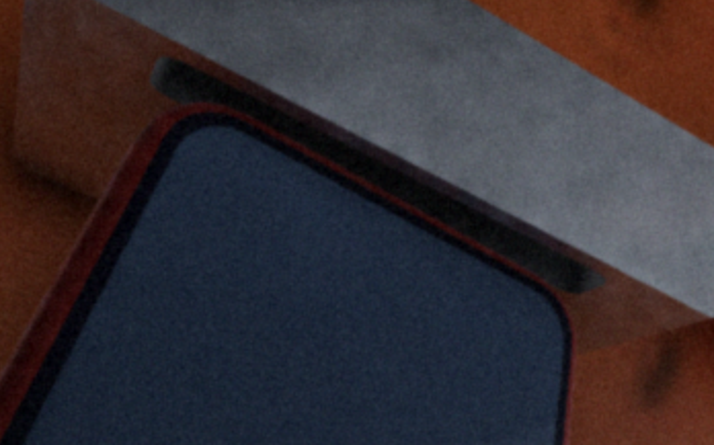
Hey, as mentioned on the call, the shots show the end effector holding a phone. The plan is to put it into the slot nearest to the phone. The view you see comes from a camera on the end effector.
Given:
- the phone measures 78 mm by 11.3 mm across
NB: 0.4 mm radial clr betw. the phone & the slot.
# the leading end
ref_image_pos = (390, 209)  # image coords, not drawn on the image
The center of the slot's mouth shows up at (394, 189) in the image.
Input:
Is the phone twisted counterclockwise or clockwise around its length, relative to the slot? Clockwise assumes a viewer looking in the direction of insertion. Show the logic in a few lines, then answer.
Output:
Across its leading end, its midline runs from (202, 106) to (543, 292)
Matched to the slot, that would run from (193, 119) to (557, 285)
So it's rolled about 7° clockwise
Answer: Clockwise
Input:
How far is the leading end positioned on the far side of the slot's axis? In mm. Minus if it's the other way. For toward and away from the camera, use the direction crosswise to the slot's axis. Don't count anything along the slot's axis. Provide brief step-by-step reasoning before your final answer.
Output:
Leading end at (390, 209), slot at (394, 189)
Gap along the axis ≈ 0.9 mm
Pushed straight in, it lands at (392, 204)
Its miss has a component of 14.5 px farther from the camera
Scale that way ≈ 2.73 px/mm
Offset = 14.5 / 2.73 = 5.3 mm
Answer: 5.3
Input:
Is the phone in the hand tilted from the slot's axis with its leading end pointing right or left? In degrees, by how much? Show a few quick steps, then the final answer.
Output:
Leading end at (390, 209)
30 mm back along its center line: (341, 383)
If it were straight, that would be at (323, 388)
The difference has a component of 15.0 px right
At about 7.11 px/mm, that's 15.0 / 7.11 = 2.1 mm
Its back end leans asin(2.1 / 30) = 4° that way, so its leading end points left
Answer: Left, 4°
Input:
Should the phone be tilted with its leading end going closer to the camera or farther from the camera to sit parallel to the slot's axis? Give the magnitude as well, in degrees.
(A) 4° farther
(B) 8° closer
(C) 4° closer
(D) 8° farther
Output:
B
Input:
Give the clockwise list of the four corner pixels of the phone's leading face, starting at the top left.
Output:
(215, 89), (562, 283), (525, 301), (189, 122)
